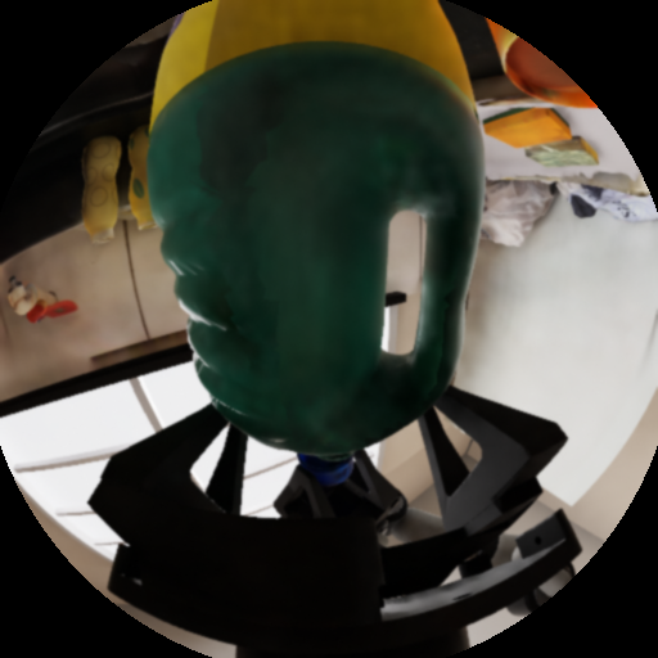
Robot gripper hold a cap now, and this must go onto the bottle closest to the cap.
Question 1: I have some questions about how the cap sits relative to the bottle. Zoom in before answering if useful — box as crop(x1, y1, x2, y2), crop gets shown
crop(240, 390, 370, 520)
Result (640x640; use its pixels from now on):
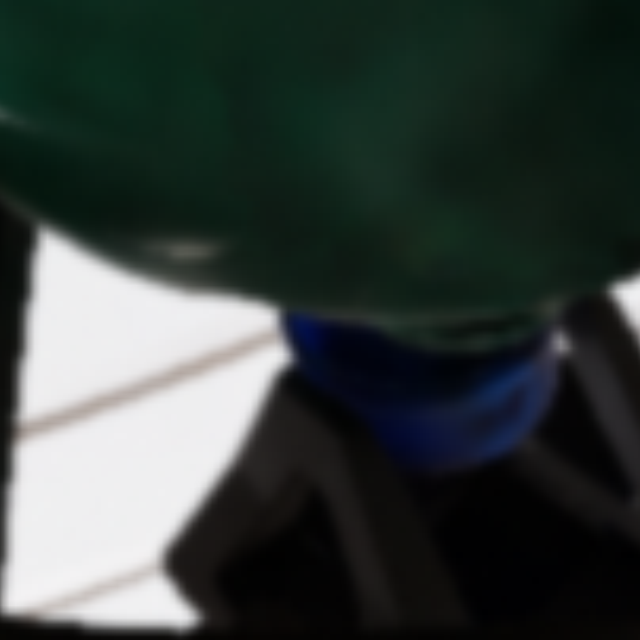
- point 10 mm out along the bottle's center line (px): (465, 312)
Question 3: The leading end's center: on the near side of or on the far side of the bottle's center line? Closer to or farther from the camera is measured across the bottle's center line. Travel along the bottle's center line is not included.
far side
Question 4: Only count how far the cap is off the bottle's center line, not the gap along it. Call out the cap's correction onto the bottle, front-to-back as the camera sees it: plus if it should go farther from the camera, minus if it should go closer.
-5.2 mm
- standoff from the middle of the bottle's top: 10.0 mm
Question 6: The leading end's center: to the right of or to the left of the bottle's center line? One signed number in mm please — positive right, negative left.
-5.3
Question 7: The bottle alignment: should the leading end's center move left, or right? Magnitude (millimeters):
5.3 mm right
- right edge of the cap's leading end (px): (562, 265)
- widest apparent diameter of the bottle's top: 248 px
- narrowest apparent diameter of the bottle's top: 179 px
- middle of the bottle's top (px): (461, 259)
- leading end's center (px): (416, 283)
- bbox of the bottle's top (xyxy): [337, 175, 584, 354]
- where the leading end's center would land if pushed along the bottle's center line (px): (410, 230)
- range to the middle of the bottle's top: 13.5 cm
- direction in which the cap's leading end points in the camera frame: [-0.10, -0.92, -0.37]
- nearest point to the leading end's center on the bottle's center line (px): (465, 312)
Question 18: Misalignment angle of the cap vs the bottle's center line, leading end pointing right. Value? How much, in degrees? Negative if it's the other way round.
-2
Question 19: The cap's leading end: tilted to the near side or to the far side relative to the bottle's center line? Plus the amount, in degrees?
1° to the far side
